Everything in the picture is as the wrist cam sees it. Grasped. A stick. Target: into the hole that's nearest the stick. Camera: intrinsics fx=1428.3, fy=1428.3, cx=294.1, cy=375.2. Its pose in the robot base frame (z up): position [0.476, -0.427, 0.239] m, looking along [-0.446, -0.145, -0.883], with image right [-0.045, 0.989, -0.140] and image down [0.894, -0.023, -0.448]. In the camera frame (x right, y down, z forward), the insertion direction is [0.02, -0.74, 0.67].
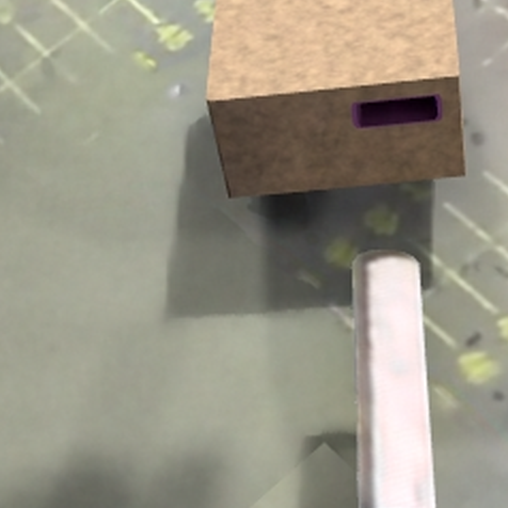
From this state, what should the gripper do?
Swing the stick's back end 3° to the near side, pivoting on its leading end. Roll it 10° counterclockwise, as seen from its back end. Shift the stick 0.003 m right and 0.010 m to the near side. Then guide it straight in.
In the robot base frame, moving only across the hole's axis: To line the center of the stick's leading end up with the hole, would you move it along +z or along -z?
+z
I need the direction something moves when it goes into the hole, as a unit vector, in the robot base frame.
[-0.96, -0.06, -0.26]
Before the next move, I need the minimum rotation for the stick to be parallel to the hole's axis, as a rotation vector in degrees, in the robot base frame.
[0, -3, 0]
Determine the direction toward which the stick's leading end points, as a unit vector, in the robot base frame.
[-0.97, -0.07, -0.21]
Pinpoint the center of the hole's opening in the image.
(396, 111)
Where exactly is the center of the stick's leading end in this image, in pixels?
(384, 253)
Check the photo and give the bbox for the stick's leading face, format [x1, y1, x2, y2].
[356, 247, 413, 258]
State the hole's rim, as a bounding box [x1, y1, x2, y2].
[355, 95, 438, 127]
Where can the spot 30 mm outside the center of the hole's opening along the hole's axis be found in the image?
(402, 229)
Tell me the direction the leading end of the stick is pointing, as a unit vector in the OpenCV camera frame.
[0.01, -0.77, 0.63]
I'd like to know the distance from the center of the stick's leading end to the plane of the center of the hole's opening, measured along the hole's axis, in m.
0.025 m
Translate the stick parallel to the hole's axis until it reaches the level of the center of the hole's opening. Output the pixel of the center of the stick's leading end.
(381, 156)
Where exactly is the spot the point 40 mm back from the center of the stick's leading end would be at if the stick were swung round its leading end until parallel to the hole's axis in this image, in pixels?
(391, 439)
